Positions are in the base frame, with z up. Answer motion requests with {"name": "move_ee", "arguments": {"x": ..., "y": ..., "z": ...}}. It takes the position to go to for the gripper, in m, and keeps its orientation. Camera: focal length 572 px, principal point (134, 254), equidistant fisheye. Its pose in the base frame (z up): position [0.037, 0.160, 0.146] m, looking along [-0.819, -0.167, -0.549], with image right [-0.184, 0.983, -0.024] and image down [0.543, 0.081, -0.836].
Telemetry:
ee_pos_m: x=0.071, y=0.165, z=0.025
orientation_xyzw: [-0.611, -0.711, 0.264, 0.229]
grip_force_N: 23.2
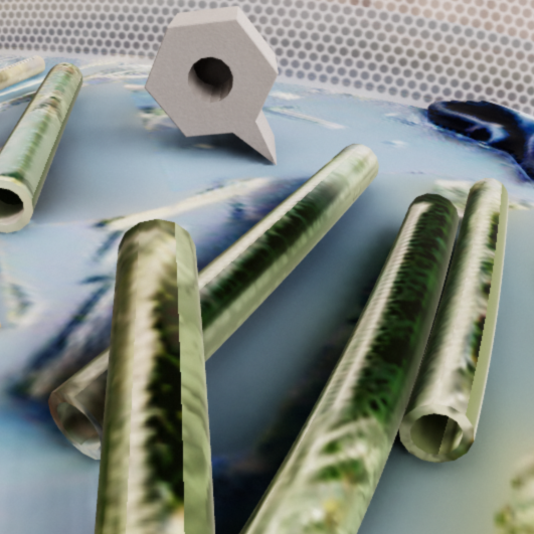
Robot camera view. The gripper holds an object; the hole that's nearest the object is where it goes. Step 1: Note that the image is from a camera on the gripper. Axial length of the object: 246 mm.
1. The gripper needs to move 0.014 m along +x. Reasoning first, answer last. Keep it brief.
Now at x=0.071, y=0.165, z=0.025
Move by x=0.014, y=0.000, z=0.000
x: 0.071 + 0.014 = 0.085
y: 0.165 + 0.000 = 0.165
z: 0.025 + 0.000 = 0.025
So: {"name": "move_ee", "arguments": {"x": 0.085, "y": 0.165, "z": 0.025}}
